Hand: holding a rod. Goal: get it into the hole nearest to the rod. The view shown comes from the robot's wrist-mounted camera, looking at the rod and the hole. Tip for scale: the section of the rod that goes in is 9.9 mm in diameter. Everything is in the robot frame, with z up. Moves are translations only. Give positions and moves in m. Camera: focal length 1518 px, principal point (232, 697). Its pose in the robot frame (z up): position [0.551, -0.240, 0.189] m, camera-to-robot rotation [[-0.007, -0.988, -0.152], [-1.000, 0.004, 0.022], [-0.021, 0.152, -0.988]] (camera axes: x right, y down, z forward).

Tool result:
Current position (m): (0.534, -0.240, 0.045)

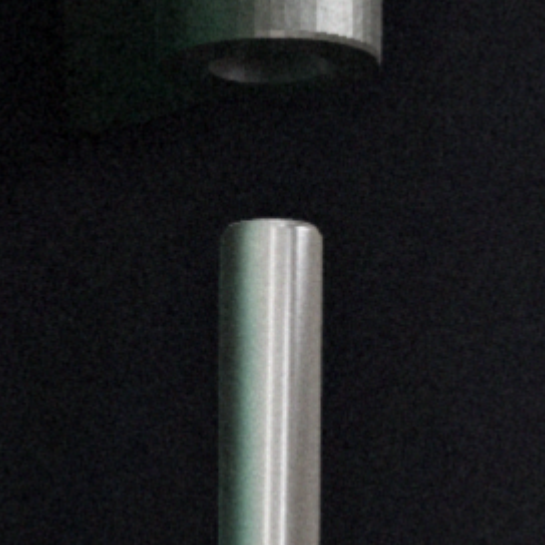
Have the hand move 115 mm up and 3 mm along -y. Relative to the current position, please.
(0.000, -0.003, 0.115)

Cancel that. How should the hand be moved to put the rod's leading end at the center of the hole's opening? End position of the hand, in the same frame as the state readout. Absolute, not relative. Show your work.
Now at (0.534, -0.240, 0.045)
Move by (0.016, 0.000, -0.004)
x: 0.534 + 0.016 = 0.550
y: -0.240 + 0.000 = -0.240
z: 0.045 - 0.004 = 0.041
Final answer: (0.550, -0.240, 0.041)
